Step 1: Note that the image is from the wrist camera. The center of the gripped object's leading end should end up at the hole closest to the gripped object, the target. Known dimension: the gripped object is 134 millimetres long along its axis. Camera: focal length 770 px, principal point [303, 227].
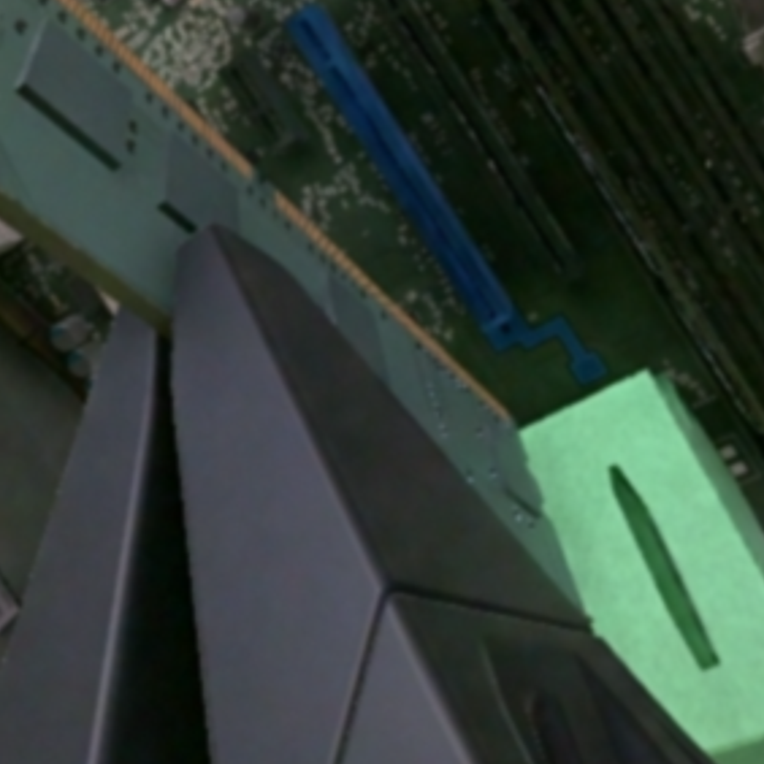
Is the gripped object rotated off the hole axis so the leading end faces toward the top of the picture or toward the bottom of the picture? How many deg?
down, 0.7°
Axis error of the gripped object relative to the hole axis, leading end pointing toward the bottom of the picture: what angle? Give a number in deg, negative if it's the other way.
0.7
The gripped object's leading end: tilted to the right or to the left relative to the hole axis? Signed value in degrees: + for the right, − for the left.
0.8
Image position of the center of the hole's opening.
[656, 556]
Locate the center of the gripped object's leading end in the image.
[546, 510]
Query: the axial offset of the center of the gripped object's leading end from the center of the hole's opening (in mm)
24.7 mm
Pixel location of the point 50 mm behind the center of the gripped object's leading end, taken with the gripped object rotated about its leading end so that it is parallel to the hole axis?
[342, 335]
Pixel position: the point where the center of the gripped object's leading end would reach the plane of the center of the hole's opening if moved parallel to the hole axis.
[611, 567]
